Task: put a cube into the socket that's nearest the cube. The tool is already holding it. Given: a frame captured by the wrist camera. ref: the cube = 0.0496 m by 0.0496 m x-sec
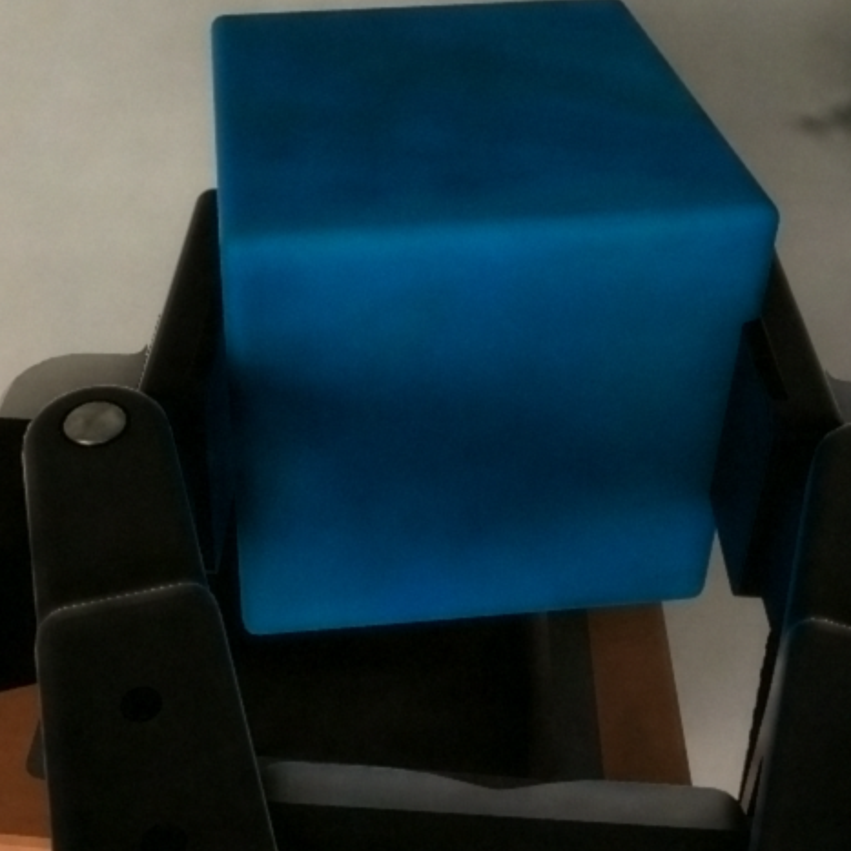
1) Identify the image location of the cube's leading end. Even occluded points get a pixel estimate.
(438, 460)

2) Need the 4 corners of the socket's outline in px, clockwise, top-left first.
(168, 418), (534, 442), (559, 780), (76, 741)

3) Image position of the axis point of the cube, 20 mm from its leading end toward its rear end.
(445, 329)

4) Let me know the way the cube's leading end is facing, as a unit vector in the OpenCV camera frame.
[0.01, 0.86, 0.51]

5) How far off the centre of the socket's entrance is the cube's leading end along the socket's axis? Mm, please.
16.6 mm

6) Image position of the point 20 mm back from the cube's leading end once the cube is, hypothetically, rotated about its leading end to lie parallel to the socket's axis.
(447, 330)

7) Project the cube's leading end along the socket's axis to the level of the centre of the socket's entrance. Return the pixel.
(431, 555)

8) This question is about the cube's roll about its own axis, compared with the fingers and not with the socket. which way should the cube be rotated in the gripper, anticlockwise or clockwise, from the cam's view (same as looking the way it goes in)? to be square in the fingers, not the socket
clockwise

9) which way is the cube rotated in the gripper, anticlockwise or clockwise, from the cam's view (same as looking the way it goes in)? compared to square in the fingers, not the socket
anticlockwise

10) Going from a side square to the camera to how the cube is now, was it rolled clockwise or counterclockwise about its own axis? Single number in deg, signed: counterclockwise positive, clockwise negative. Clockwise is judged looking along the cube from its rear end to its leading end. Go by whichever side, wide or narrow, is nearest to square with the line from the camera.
+12

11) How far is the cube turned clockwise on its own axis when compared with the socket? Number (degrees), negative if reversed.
-10

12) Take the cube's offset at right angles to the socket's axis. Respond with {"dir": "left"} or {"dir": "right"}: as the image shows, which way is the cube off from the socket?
{"dir": "right"}

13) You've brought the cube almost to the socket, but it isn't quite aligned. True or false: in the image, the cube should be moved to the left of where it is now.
True

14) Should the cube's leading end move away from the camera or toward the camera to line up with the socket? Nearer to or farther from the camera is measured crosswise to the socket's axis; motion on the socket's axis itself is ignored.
toward

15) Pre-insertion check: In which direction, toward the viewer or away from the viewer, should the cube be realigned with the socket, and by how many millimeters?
Toward the viewer, 3.7 mm

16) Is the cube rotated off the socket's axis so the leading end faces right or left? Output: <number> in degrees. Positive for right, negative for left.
+1

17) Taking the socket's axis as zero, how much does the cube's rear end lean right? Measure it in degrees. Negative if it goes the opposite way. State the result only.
-1
